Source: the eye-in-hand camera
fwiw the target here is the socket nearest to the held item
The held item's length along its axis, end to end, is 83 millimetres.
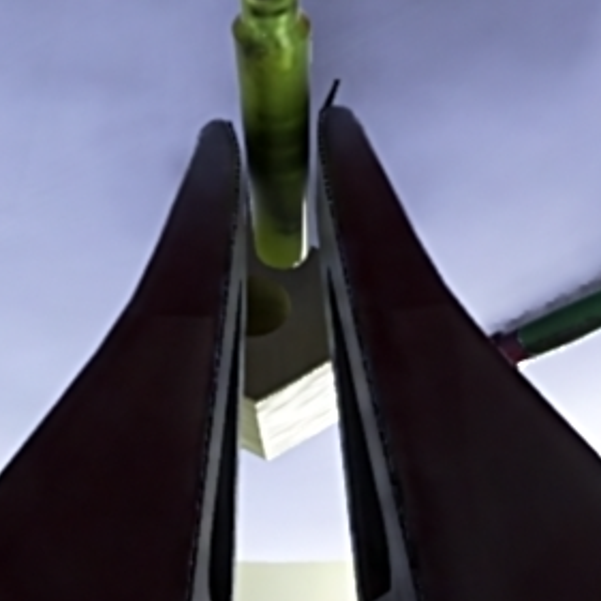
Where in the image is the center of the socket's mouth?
[253, 306]
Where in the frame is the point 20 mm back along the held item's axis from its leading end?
[278, 171]
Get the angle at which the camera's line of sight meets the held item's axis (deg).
31
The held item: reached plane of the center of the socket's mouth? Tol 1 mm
no
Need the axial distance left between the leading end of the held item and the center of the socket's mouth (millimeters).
13.3
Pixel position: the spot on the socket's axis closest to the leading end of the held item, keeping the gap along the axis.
[248, 271]
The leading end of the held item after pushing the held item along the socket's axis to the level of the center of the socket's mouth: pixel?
[285, 284]
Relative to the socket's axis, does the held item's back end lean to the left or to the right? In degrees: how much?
1 deg right
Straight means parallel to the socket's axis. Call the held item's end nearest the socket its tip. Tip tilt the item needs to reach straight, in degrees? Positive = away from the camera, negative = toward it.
+3°
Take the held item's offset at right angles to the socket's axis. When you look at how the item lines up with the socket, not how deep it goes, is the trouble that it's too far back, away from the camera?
Yes
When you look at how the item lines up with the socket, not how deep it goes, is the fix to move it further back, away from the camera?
No
